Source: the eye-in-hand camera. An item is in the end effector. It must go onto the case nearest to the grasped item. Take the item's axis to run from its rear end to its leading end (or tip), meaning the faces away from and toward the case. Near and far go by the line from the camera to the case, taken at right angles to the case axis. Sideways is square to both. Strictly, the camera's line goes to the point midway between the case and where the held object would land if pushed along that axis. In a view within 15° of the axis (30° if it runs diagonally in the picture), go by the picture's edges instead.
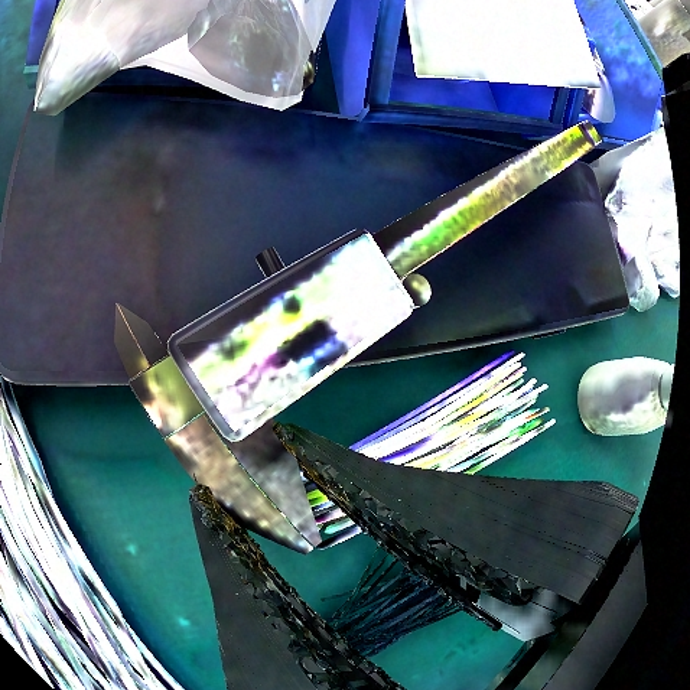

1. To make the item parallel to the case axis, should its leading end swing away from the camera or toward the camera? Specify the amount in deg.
0 degrees

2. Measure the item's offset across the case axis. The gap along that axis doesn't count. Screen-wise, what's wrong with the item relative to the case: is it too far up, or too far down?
It's too far down on the screen.

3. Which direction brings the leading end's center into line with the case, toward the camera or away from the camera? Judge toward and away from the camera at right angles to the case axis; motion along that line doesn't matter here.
toward

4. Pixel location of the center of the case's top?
[400, 225]

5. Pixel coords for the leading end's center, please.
[472, 219]

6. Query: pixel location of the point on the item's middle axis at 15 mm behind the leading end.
[498, 203]

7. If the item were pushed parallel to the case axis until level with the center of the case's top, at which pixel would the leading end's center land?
[438, 240]
